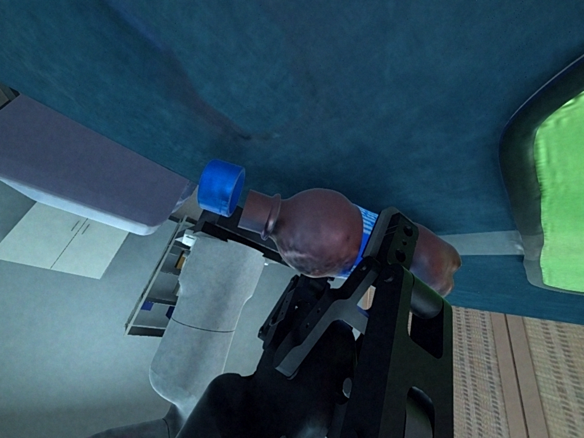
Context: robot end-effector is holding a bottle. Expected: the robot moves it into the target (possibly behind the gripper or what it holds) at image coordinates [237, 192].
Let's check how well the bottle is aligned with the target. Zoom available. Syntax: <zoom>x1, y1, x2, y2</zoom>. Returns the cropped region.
<zoom>170, 90, 380, 300</zoom>
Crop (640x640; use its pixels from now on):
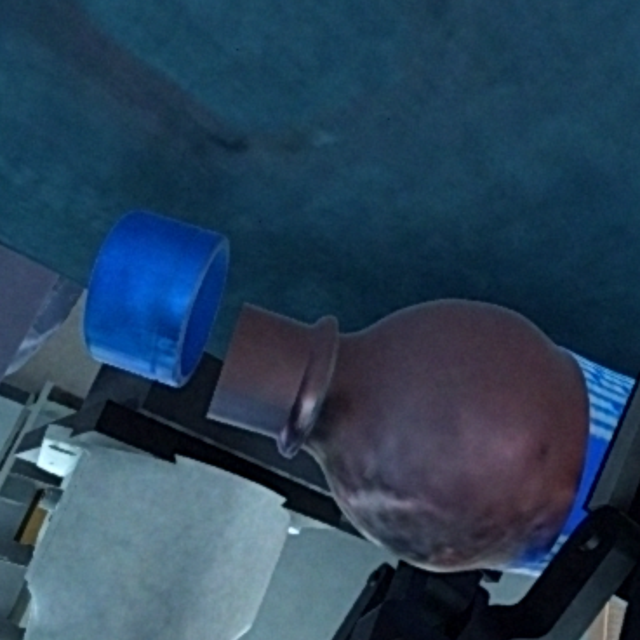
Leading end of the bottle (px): [223, 358]
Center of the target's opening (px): [204, 312]
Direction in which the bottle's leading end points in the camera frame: [-0.92, -0.31, -0.23]
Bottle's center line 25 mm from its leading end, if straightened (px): [337, 395]
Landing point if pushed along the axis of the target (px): [200, 351]
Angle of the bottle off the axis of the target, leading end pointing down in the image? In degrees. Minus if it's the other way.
0
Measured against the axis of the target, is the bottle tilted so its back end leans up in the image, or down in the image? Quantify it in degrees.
0°
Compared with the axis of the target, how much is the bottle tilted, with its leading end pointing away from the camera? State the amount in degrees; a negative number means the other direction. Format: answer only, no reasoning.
-5
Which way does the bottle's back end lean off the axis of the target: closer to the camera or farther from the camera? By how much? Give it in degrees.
5° farther
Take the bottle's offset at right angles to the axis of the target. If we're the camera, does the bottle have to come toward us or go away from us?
toward us
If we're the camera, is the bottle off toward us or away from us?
away from us
